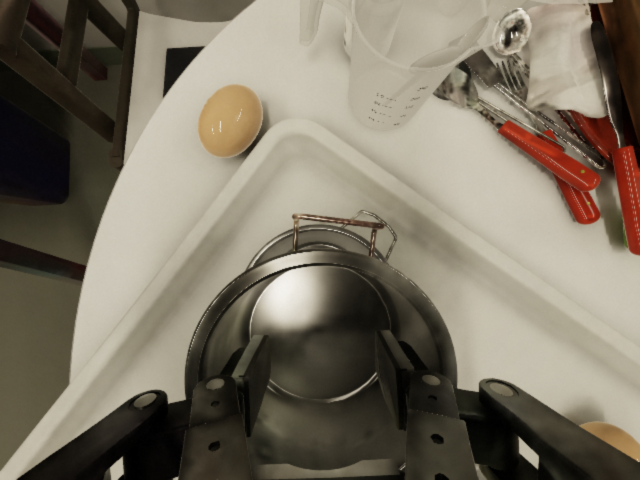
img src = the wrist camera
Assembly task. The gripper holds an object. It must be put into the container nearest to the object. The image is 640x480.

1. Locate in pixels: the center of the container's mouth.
(319, 305)

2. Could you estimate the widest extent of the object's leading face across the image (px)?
153

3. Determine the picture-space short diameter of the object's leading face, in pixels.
147

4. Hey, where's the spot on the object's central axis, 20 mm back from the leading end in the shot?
(320, 351)

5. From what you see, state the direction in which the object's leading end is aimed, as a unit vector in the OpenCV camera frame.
[-0.01, -0.08, 1.00]

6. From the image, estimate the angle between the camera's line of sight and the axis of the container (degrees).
8

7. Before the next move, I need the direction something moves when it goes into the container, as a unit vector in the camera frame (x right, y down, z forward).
[-0.01, 0.11, 0.99]

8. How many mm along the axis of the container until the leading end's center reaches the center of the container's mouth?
Can't tell exactly when looking along the axis: roughly 0 to 13 mm. A look from the side would settle it.

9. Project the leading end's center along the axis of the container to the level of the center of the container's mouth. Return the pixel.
(320, 328)

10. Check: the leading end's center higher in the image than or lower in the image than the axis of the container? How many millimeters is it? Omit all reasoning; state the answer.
13 mm lower

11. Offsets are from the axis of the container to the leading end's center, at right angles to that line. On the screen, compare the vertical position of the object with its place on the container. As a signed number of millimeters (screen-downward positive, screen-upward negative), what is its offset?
+13 mm

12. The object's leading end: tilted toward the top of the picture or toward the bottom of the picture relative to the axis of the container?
up

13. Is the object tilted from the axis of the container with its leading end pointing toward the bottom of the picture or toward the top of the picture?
up
